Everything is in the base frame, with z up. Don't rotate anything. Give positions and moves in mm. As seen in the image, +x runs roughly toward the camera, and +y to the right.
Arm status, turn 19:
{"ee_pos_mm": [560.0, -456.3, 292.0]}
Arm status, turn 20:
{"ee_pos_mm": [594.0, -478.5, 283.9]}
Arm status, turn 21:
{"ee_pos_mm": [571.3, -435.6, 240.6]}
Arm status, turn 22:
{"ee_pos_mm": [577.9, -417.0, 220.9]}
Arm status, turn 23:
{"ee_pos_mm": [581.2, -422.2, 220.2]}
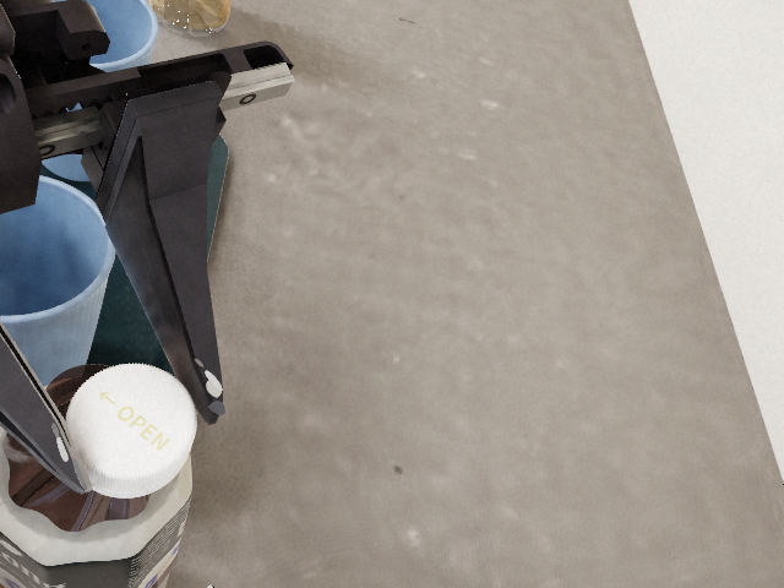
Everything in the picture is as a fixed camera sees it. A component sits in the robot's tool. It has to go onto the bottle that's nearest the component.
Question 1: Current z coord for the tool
220.2
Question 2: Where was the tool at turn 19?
[560.0, -456.3, 292.0]
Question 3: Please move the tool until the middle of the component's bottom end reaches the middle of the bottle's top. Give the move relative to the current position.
[-10.2, -11.2, -2.9]
